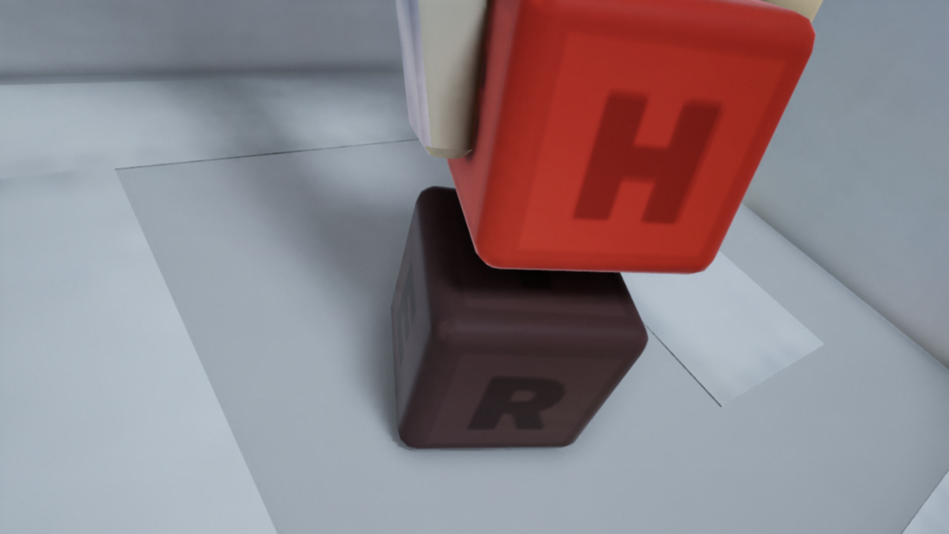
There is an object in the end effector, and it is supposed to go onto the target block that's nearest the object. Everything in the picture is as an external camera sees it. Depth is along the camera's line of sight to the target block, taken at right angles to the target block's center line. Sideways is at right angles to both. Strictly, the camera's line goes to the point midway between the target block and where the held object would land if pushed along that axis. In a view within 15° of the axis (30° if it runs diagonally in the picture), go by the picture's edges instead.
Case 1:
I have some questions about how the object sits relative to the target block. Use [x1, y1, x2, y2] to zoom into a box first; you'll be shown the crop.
[220, 0, 720, 500]
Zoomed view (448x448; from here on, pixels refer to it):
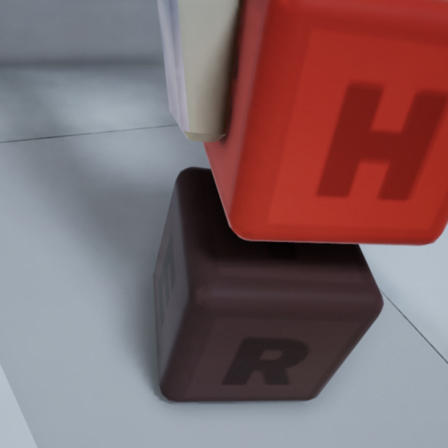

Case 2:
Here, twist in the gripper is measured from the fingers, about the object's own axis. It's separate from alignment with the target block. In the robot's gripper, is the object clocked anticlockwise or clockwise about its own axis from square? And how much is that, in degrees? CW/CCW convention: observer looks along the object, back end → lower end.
Clockwise, 1°

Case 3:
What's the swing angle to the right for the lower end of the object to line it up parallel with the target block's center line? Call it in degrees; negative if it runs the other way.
-9

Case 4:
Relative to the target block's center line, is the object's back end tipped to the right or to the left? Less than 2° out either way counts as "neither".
Left

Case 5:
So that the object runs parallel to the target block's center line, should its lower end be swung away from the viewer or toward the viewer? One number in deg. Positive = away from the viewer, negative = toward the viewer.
7

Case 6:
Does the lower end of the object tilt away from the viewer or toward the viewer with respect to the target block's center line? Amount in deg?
Toward, 7°

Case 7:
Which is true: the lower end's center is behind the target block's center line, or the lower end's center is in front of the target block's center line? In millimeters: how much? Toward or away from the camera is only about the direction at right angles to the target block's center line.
Behind, 3.2 mm

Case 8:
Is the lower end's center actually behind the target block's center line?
Yes
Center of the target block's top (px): [278, 226]
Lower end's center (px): [306, 194]
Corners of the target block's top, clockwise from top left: [182, 160], [333, 180], [390, 301], [200, 291]
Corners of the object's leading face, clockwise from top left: [201, 148], [356, 159], [437, 252], [232, 247]
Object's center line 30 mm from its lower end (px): [358, 10]
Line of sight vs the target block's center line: 52°
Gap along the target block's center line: 6.3 mm
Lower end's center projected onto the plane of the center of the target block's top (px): [294, 221]
